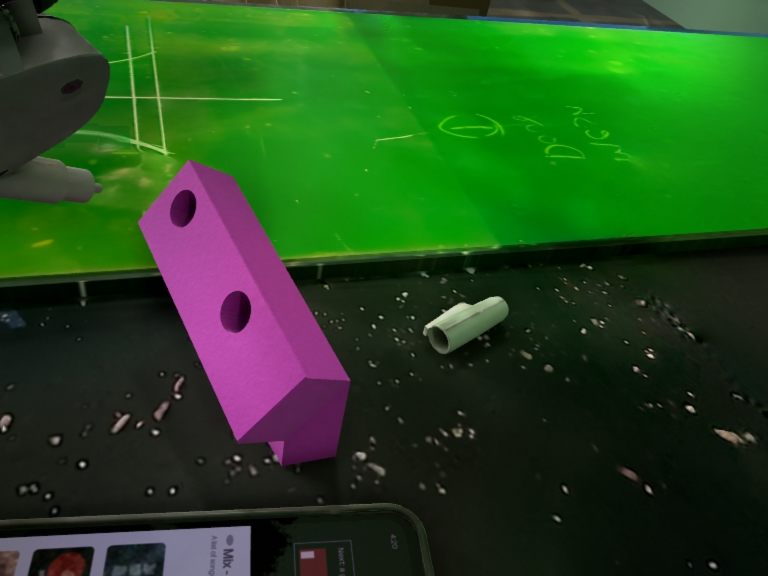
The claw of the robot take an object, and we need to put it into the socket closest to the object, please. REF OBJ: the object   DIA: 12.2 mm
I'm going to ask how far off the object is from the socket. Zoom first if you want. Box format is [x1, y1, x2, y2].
[0, 40, 290, 330]
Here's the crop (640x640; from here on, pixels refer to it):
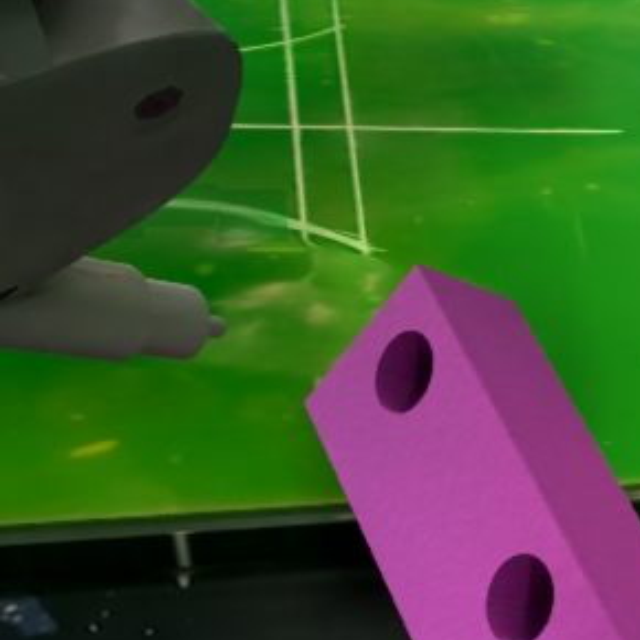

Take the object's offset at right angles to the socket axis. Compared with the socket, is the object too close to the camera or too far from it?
Too close

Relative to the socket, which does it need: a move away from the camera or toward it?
away

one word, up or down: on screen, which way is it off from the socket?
down

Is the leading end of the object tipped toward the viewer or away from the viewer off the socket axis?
Away

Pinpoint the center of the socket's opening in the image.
(403, 372)

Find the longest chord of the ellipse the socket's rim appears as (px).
86

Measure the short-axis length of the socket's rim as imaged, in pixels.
55

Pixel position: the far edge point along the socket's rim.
(378, 364)

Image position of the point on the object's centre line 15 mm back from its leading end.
(122, 313)

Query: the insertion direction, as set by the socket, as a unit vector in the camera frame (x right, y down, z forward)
[0.54, 0.15, 0.83]

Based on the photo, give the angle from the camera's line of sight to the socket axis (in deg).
52

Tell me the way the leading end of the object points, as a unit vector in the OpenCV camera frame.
[0.47, -0.01, 0.88]

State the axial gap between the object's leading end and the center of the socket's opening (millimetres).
32.0

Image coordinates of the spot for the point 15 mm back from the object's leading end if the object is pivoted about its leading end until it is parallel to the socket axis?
(117, 295)

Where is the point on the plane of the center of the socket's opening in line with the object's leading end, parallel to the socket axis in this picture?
(412, 385)

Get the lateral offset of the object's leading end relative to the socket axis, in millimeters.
3.3
